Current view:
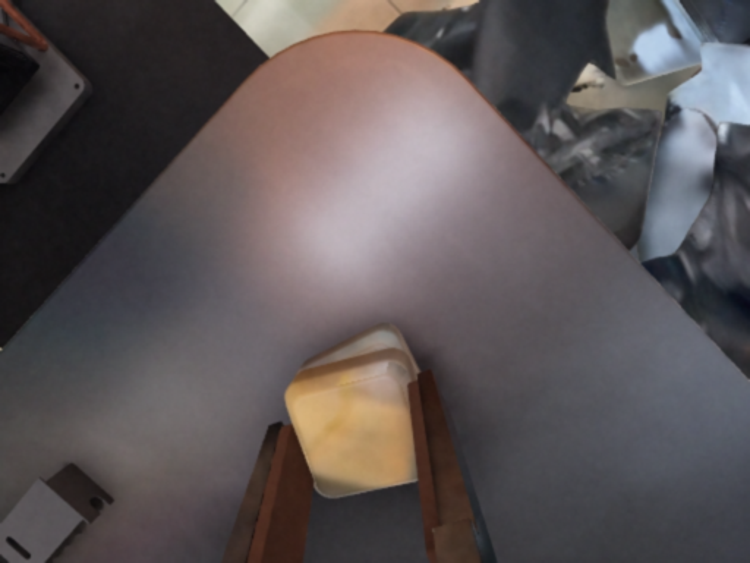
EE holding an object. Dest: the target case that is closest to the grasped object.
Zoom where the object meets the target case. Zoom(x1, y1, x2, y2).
zoom(290, 200, 570, 480)
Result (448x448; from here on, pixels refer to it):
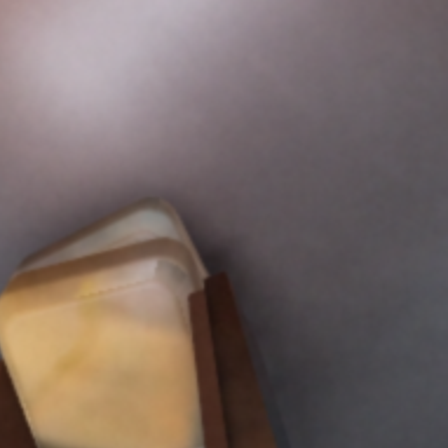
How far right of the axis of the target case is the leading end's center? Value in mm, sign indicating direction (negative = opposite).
0
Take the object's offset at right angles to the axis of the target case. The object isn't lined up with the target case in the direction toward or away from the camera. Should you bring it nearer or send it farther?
Nearer
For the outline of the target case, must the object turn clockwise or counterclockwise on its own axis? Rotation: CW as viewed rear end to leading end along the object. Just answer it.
Counterclockwise
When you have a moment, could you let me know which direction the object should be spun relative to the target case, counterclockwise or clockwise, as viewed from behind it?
Counterclockwise
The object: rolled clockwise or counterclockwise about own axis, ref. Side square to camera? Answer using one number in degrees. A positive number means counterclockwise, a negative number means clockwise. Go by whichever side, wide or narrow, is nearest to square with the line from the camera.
31
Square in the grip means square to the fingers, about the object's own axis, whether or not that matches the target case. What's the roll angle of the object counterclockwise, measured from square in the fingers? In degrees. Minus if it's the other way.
-5
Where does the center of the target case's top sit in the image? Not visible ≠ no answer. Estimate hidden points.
(119, 331)
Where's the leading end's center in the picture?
(119, 343)
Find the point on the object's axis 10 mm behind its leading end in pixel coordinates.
(111, 370)
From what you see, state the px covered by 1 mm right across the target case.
5.8
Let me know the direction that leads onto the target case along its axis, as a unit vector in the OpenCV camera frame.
[0.08, -0.13, 0.99]
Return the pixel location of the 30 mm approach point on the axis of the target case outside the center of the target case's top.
(96, 419)
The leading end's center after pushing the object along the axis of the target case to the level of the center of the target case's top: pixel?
(119, 341)
